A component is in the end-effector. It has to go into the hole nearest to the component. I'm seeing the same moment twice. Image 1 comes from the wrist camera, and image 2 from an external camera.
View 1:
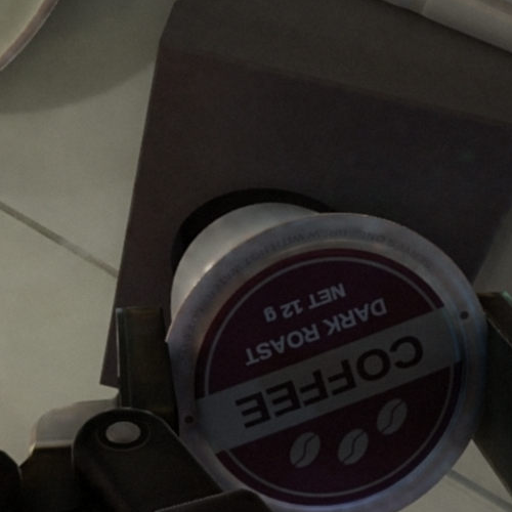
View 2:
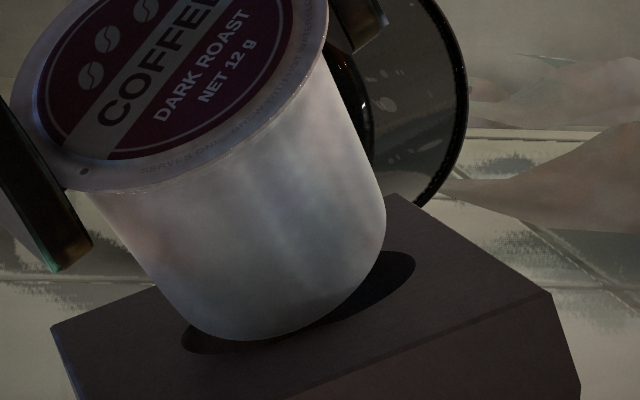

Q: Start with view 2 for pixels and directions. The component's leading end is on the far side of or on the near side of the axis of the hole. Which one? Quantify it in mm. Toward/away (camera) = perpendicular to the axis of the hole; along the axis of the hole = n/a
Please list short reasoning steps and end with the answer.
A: View 2: leading end at [279, 251], hole at [297, 301]
View 1: leading end at [266, 296], hole at [269, 270]
Let g be the gap along the axis, d the offset away from view 2's camera, and s the offset to the right in view 2
s ≈ -0.1 mm
In view 2 it looks 8.4 mm out along the axis: 0.96 g + 0.26 d = 8.4
In view 1 it looks 5.1 mm out along the axis: 0.65 g + 0.74 d - 0.17 s = 5.1
Solving: g = 9.0 mm, d = -1.1 mm
Final answer: Near side, 1.1 mm
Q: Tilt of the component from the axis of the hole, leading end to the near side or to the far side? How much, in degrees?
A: Far side, 30°
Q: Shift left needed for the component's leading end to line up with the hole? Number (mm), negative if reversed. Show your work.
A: Leading end at [279, 251], hole at [297, 301]
Gap along the axis ≈ 8.9 mm
Pushed straight in, it lands at [297, 302]
Its miss has a component of 0.8 px left
Scale that way ≈ 6.22 px/mm
Offset = 0.8 / 6.22 = 0.1 mm
Final answer: -0.1
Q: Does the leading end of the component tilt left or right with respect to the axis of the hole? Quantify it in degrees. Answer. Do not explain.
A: Right, 8°
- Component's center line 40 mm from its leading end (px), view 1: [319, 368]
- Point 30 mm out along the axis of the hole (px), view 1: [251, 378]
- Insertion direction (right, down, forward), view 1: [0.19, -0.63, 0.75]
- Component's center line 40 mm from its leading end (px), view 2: [179, 81]
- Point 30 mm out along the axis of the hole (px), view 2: [236, 128]
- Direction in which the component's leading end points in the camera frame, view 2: [0.36, 0.64, 0.68]
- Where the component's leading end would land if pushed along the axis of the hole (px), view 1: [271, 267]
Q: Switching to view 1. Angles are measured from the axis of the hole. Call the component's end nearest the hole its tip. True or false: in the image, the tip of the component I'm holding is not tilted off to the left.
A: False
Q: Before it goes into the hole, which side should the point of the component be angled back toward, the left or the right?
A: It should be angled back toward the right.
